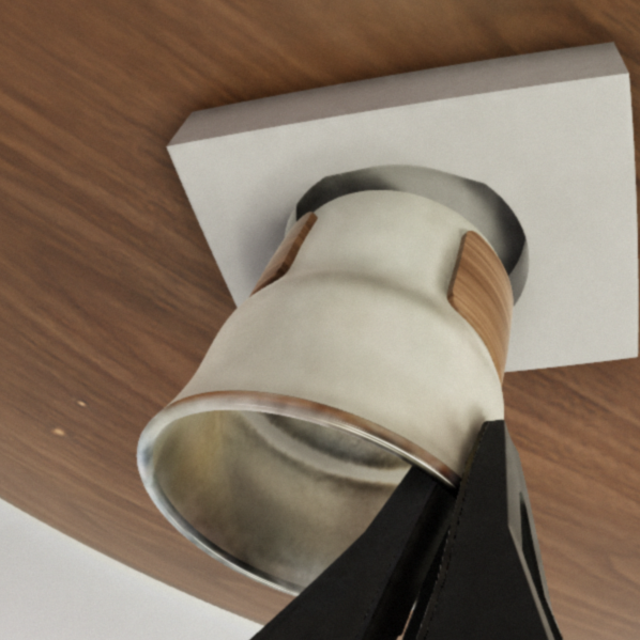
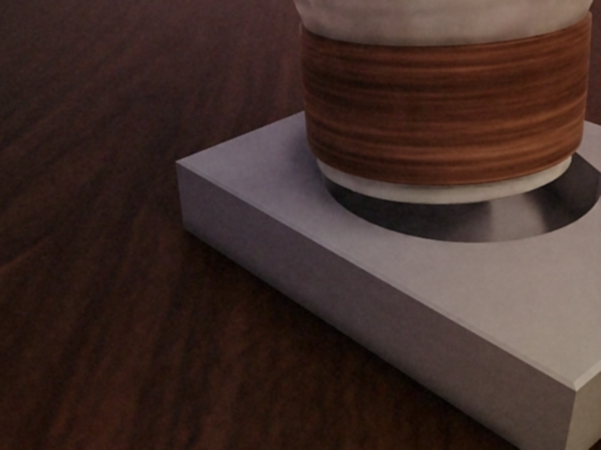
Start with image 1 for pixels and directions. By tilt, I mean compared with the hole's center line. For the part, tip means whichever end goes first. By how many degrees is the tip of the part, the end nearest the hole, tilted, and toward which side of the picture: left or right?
7.0° to the right
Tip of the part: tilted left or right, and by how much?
Right by 7.0°
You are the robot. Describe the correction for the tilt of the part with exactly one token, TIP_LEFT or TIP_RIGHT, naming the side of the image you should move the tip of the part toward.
TIP_LEFT
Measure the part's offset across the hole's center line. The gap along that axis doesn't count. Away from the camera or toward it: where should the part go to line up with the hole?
Toward it
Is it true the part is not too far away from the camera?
No
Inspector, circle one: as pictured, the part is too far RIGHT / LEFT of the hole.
Left
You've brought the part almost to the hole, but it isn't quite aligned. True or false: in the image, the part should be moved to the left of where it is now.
False
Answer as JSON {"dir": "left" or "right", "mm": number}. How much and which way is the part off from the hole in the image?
{"dir": "left", "mm": 1.6}
